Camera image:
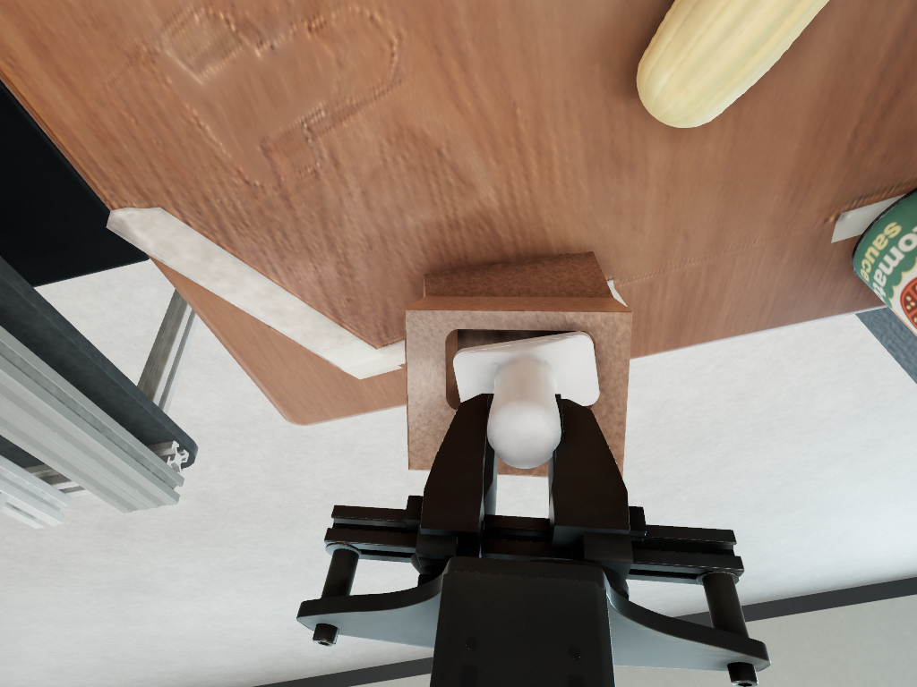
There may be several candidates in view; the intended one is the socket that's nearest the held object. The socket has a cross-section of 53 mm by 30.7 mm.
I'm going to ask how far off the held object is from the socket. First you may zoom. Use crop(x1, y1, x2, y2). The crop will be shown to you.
crop(340, 200, 670, 530)
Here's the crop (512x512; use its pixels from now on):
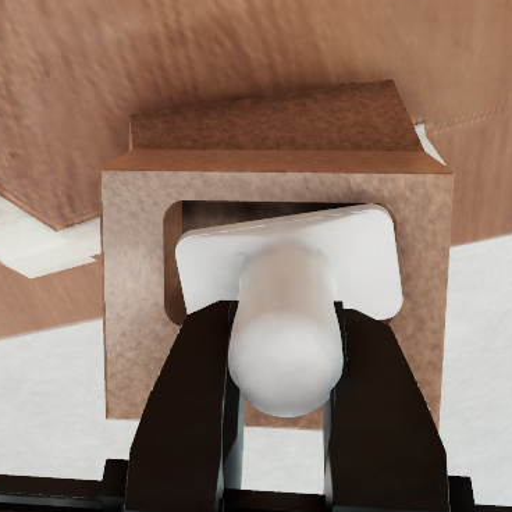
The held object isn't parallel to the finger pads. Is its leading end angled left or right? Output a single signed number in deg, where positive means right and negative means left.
1
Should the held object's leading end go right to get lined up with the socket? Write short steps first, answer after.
Leading end at [287, 269], socket at [277, 267]
Gap along the axis ≈ 1.5 mm
Pushed straight in, it lands at [287, 268]
Its miss has a component of 10.7 px right
Scale that way ≈ 4.38 px/mm
Offset = 10.7 / 4.38 = 2.4 mm
Final answer: no
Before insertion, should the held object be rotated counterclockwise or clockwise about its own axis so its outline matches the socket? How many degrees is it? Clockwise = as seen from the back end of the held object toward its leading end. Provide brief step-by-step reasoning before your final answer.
Across its leading end, its midline runs from [185, 283] to [395, 254]
Matched to the socket, that would run from [183, 266] to [396, 272]
So it's rolled about 10° counterclockwise
Final answer: clockwise, 10°
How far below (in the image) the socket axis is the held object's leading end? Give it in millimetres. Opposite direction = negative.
0.1
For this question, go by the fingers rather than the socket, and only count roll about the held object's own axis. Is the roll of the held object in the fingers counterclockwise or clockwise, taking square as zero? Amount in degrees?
counterclockwise, 10°
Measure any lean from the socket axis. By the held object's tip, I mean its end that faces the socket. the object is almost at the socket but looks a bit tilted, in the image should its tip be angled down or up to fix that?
its tip should be angled down.
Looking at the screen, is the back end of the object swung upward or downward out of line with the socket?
downward
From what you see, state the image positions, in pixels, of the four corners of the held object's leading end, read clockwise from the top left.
[174, 231], [388, 199], [402, 308], [195, 334]
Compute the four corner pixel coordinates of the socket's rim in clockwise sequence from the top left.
[162, 199], [398, 203], [392, 334], [164, 326]
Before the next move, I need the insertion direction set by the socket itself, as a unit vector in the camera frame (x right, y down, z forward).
[0.13, -0.20, 0.97]
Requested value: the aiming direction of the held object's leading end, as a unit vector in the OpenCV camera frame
[0.13, -0.28, 0.95]
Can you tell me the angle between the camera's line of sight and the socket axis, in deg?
15°
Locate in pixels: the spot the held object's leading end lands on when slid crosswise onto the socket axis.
[277, 268]
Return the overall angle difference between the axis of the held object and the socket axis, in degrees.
5°
